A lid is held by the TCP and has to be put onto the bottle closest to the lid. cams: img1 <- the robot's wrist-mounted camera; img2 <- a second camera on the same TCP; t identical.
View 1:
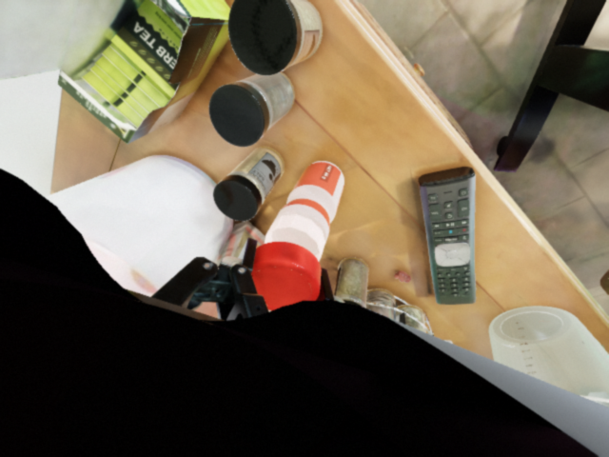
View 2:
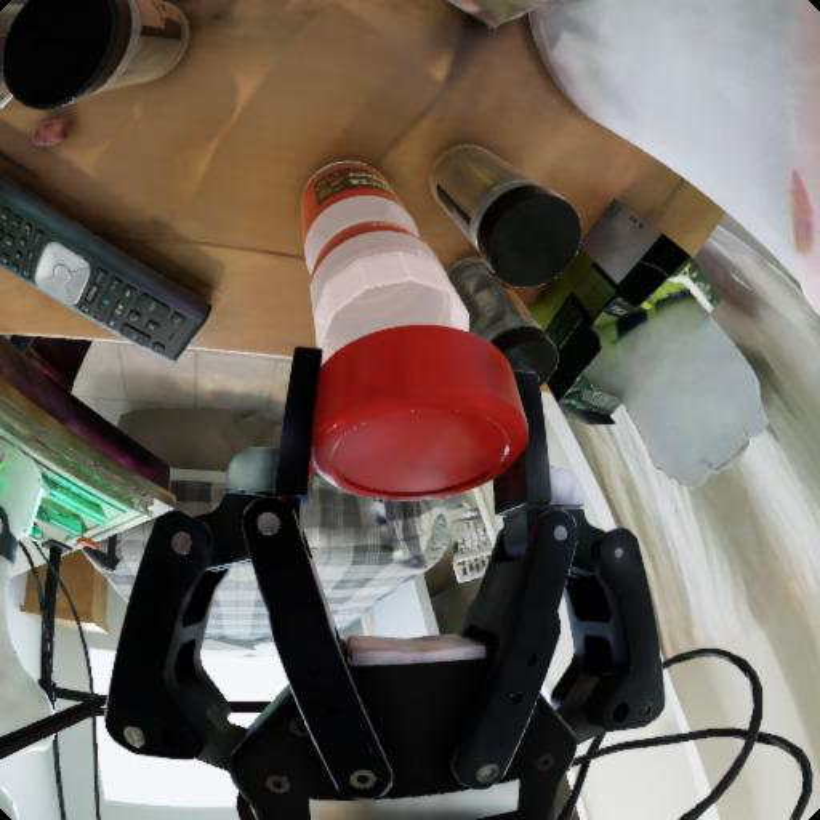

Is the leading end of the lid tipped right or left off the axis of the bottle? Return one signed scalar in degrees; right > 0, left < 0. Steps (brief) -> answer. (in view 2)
Leading end at (413, 398)
10 mm back along its center line: (416, 429)
If it were straight, that would be at (422, 427)
The difference has a component of 6.3 px left
At about 3.92 px/mm, that's 6.3 / 3.92 = 1.6 mm
Its tail end leans asin(1.6 / 10) = 9° that way, so its leading end points right
Final answer: +9
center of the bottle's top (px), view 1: (292, 249)
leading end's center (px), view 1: (284, 269)
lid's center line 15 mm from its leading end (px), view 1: (281, 284)
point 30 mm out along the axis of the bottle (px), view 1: (280, 277)
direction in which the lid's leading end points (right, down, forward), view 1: [0.08, -0.60, 0.80]
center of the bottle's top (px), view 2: (396, 344)
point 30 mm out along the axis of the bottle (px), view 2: (420, 419)
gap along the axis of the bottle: 22.3 mm
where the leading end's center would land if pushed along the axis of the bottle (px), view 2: (396, 344)
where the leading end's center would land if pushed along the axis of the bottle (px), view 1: (292, 249)
